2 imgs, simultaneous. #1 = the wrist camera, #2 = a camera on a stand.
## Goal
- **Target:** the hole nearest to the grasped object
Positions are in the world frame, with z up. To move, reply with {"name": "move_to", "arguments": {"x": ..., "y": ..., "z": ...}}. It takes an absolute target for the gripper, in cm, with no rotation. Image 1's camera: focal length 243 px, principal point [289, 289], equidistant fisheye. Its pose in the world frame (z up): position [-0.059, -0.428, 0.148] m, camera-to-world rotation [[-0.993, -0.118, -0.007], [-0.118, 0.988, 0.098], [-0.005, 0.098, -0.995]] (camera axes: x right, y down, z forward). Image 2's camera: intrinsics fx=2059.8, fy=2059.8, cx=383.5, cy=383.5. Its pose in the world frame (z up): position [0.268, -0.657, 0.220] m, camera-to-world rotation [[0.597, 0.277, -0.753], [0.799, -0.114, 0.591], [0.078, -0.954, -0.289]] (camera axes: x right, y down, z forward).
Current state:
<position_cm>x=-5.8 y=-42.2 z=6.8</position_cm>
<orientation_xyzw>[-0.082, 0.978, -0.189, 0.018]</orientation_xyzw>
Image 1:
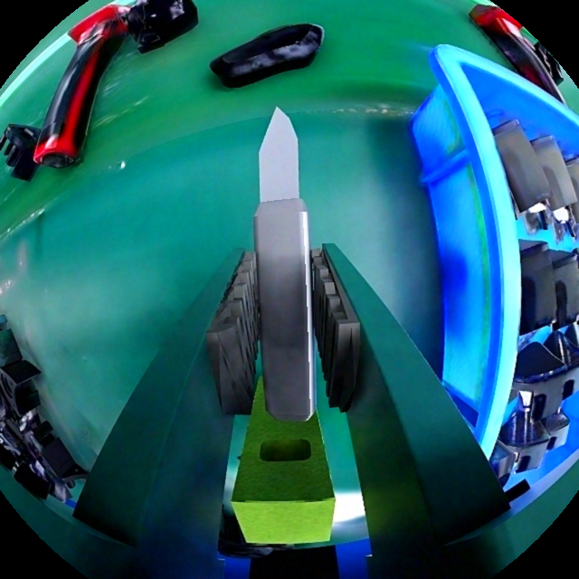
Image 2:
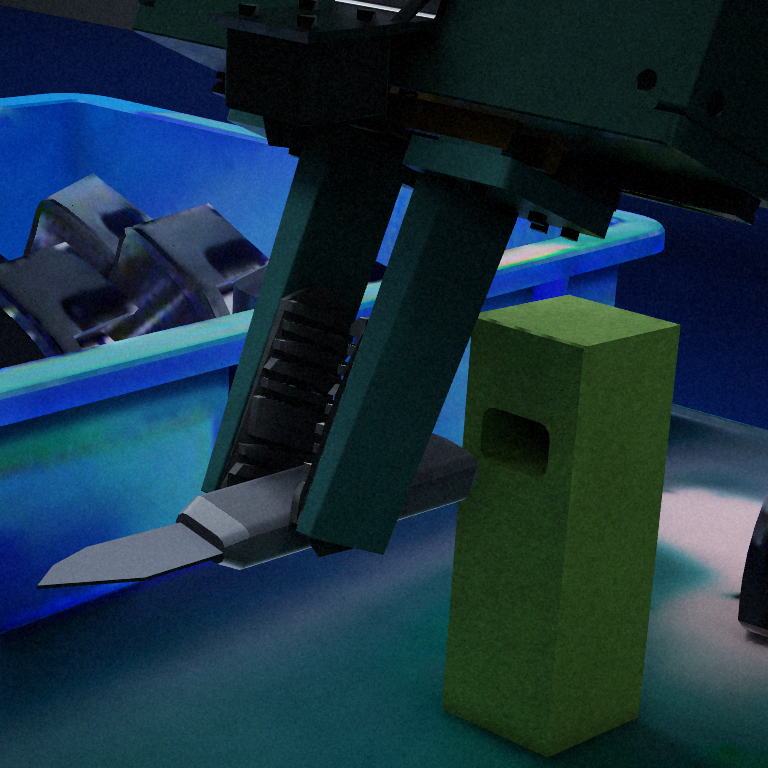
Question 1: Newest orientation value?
[-0.082, 0.978, -0.189, 0.018]
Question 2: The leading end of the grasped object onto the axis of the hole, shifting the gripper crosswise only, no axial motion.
{"name": "move_to", "arguments": {"x": -5.5, "y": -42.1, "z": 7.0}}
